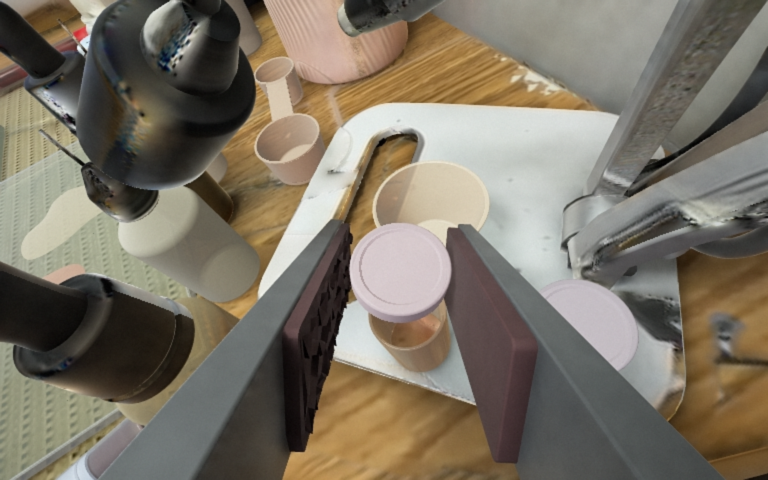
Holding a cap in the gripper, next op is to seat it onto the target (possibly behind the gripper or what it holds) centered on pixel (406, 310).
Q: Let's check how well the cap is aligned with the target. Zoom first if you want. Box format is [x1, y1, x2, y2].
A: [300, 220, 490, 410]
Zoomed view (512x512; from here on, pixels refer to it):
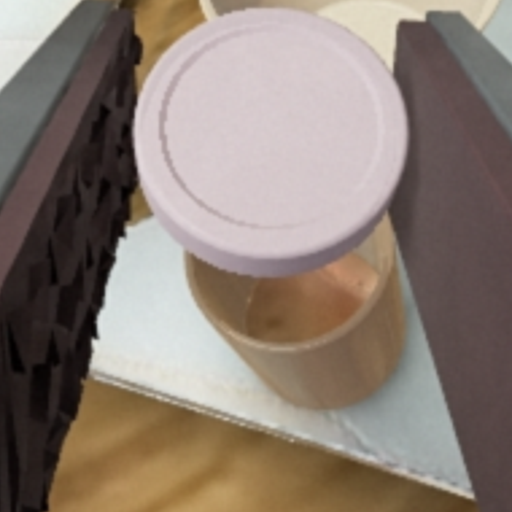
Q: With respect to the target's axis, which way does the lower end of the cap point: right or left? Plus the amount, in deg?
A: 10° left
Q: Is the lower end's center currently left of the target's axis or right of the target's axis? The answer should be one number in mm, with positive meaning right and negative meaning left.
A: 1.8
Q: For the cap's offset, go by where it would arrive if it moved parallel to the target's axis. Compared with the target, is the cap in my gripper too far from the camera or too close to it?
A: It's too far from the camera.
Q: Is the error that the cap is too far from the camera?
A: Yes
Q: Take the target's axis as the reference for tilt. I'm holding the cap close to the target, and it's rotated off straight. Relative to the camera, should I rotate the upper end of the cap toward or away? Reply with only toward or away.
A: away
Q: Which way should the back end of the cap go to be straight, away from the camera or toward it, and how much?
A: Away from the camera, 6 degrees.
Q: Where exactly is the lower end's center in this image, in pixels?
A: (268, 148)
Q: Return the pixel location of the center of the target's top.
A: (286, 244)
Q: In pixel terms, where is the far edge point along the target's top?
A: (250, 154)
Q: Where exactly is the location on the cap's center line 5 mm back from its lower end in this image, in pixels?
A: (270, 125)
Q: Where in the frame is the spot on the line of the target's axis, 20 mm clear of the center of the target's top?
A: (251, 163)
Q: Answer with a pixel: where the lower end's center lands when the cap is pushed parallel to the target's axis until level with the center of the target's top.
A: (290, 206)
